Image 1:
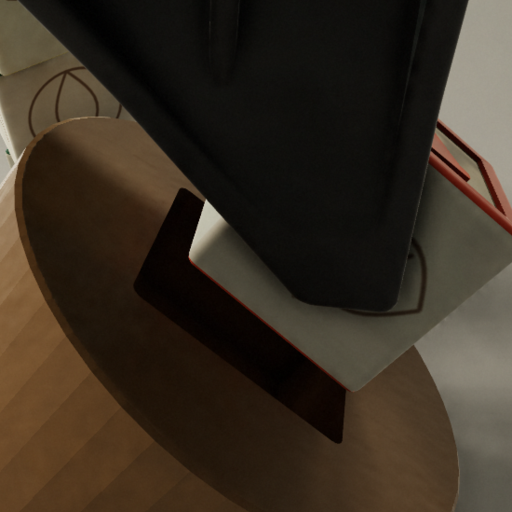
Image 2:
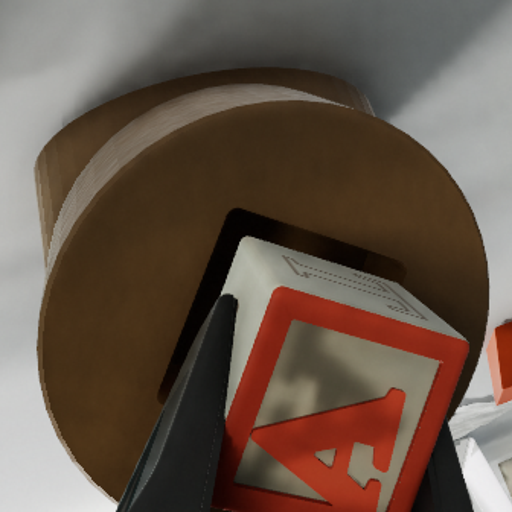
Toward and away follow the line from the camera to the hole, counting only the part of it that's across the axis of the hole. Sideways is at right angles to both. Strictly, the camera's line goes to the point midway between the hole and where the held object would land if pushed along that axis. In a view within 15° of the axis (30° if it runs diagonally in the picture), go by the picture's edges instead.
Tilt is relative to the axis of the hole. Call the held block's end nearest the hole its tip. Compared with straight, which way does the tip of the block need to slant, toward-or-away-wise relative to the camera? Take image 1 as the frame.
Away from the camera
